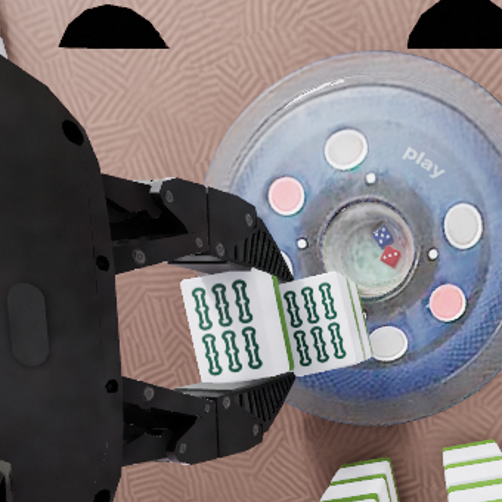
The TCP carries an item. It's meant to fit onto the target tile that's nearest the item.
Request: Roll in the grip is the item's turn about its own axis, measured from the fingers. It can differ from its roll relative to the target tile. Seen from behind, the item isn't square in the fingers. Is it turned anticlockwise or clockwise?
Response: anticlockwise
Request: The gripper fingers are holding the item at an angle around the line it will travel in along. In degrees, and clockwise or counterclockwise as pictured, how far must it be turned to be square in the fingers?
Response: 10 degrees, clockwise
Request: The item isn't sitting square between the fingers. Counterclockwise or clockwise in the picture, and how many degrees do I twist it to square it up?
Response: Clockwise, 10°
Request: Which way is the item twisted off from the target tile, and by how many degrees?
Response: Clockwise, 3°
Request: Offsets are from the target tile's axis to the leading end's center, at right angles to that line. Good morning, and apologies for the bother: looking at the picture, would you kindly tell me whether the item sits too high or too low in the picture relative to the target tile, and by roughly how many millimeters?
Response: Too low, by 2.6 mm
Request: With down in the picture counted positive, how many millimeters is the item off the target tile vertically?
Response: 2.6 mm
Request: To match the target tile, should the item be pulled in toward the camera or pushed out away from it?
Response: Pulled in
